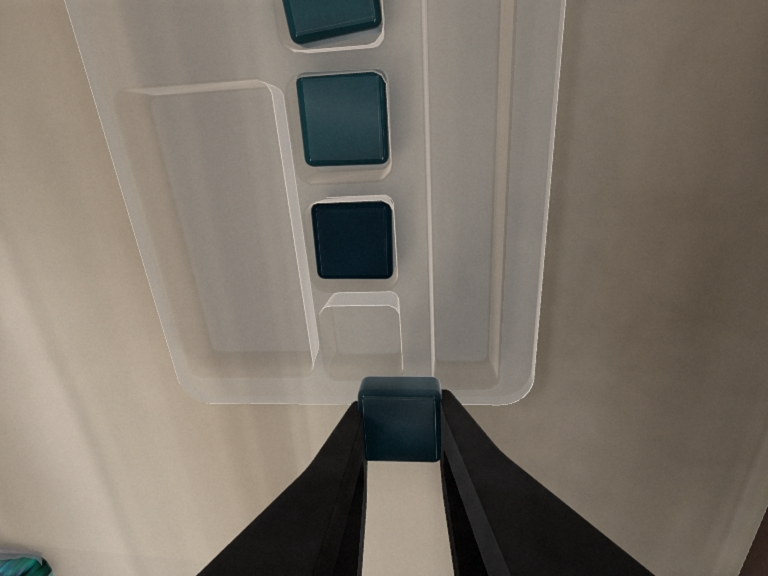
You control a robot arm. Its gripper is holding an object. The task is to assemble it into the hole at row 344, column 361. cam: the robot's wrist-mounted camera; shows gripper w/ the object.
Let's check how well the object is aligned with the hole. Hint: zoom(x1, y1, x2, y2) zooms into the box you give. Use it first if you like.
zoom(260, 250, 570, 560)
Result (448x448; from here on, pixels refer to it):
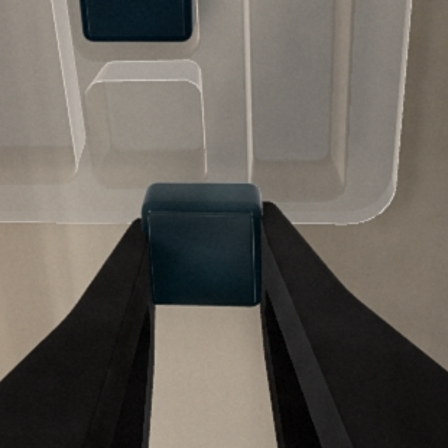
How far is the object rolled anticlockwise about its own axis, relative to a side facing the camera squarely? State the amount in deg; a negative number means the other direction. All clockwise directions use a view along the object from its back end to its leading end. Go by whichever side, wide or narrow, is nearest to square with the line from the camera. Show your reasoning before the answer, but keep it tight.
Across its leading end, its midline runs from [150, 227] to [260, 228]
Square to the camera, that would run from [150, 222] to [259, 233]
So it's rolled about 6° anticlockwise
Answer: 6
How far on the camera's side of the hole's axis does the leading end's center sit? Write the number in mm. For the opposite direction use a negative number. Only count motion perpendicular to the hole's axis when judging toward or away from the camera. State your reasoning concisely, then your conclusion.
Leading end at [204, 227], hole at [146, 137]
Gap along the axis ≈ 8.4 mm
Pushed straight in, it lands at [207, 200]
Its miss has a component of 51.9 px further from the camera
Scale that way ≈ 4.38 px/mm
Offset = 51.9 / 4.38 = 11.8 mm
Answer: -11.8
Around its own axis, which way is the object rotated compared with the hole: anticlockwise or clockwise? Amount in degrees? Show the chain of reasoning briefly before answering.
Across its leading end, its midline runs from [150, 227] to [260, 228]
Matched to the hole, that would run from [150, 227] to [260, 227]
So it's rolled about 1° clockwise
Answer: clockwise, 1°
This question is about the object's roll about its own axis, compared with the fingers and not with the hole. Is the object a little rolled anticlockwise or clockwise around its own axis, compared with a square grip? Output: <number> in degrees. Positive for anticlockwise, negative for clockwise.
0
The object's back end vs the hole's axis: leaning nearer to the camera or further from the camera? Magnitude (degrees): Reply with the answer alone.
nearer, 6°
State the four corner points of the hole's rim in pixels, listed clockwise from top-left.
[80, 82], [201, 80], [207, 188], [95, 188]
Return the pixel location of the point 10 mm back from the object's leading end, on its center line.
[201, 261]
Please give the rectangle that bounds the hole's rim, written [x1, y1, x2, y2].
[80, 80, 207, 188]
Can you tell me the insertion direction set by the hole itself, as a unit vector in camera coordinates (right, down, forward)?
[0.09, -0.39, 0.92]
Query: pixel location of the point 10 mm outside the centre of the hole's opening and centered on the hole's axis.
[138, 166]
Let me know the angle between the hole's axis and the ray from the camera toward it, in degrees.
32°
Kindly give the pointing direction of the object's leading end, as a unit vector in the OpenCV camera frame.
[0.09, -0.30, 0.95]
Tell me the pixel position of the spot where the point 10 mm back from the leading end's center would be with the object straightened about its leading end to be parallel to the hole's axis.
[201, 266]
